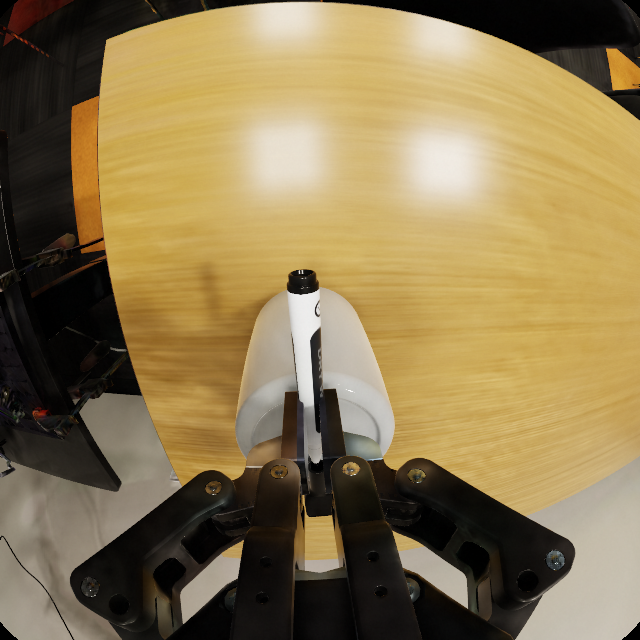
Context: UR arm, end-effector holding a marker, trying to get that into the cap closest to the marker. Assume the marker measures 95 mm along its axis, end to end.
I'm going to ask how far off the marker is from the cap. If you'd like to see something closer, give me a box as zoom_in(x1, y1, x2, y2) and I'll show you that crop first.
zoom_in(250, 420, 350, 520)
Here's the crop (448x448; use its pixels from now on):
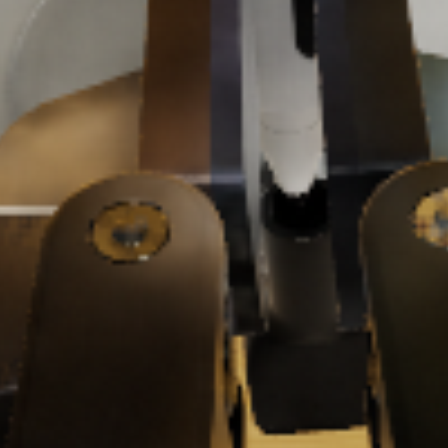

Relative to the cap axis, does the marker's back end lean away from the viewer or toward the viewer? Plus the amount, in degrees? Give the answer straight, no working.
2° toward

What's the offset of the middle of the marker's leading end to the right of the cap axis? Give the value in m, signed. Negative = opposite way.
0.000

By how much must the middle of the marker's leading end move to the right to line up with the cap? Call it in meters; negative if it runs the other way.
0.000

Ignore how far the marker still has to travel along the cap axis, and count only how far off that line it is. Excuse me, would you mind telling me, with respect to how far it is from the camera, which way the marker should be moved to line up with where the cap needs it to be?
Farther from the camera

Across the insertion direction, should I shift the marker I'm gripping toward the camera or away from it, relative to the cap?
I should shift it away from the camera.
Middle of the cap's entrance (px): (301, 205)
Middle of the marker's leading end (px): (297, 203)
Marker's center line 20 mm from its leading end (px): (287, 86)
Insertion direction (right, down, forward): [0.05, 0.92, 0.40]
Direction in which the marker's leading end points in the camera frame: [0.04, 0.90, 0.44]
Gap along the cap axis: 0.003 m
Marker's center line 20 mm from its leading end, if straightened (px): (284, 80)
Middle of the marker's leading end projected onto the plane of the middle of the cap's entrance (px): (298, 219)
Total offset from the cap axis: 0.002 m
